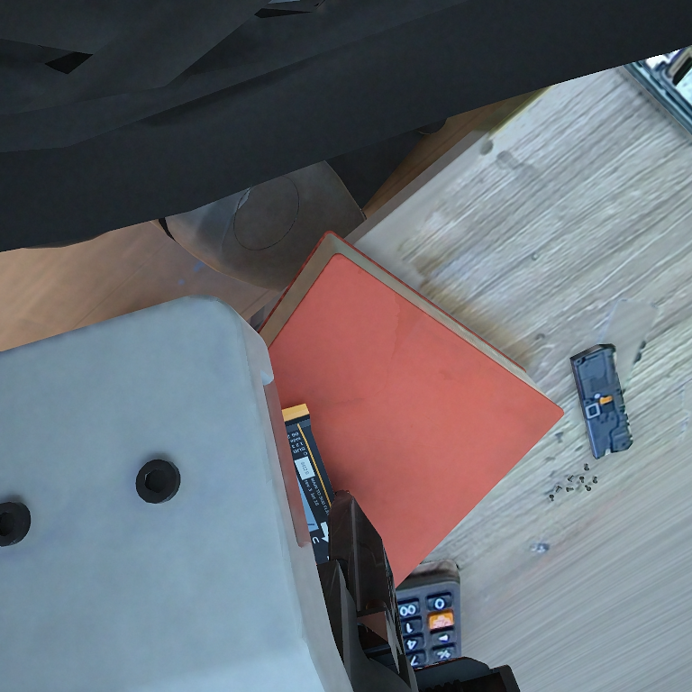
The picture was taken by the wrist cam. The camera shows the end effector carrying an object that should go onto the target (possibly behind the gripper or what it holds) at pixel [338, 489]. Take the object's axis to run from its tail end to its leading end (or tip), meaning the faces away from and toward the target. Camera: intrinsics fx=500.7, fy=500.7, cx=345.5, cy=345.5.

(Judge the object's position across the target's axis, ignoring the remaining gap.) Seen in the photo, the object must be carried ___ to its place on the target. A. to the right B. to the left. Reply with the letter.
A

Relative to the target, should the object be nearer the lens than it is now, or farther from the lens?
Farther
